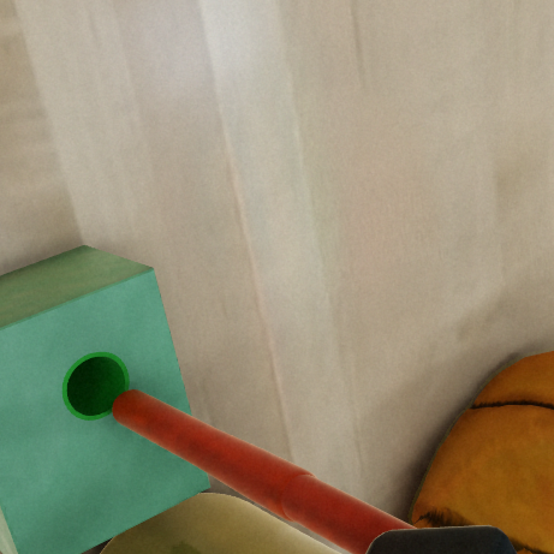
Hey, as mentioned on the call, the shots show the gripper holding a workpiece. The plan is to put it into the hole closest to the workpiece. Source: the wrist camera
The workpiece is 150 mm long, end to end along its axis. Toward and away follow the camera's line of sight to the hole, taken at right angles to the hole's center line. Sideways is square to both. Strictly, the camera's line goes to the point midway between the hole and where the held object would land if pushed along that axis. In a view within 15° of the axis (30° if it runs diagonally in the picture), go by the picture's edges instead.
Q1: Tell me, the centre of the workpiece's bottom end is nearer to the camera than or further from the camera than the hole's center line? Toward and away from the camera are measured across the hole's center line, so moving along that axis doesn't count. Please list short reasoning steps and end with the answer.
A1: Leading end at (130, 407), hole at (96, 386)
Gap along the axis ≈ 3.4 mm
Pushed straight in, it lands at (124, 404)
Its miss has a component of 33.6 px further from the camera
Scale that way ≈ 3.5 px/mm
Offset = 33.6 / 3.5 = 9.6 mm
=> Further

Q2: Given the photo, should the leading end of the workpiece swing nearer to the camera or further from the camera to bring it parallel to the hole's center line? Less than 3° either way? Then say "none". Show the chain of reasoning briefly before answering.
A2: If it were straight, the workpiece would be seen about 31° from end-on
It's seen about 25° from end-on
Its back end leans 31 - 25 = 6° nearer to the camera, so its leading end points further from the camera
=> Nearer

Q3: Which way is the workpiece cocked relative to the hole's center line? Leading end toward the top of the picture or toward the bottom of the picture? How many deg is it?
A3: 1° down
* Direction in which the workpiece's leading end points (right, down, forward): [-0.48, -0.21, 0.85]
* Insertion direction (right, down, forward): [-0.55, -0.28, 0.79]
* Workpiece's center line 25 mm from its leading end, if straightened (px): (178, 435)
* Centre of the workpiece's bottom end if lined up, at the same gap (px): (102, 389)
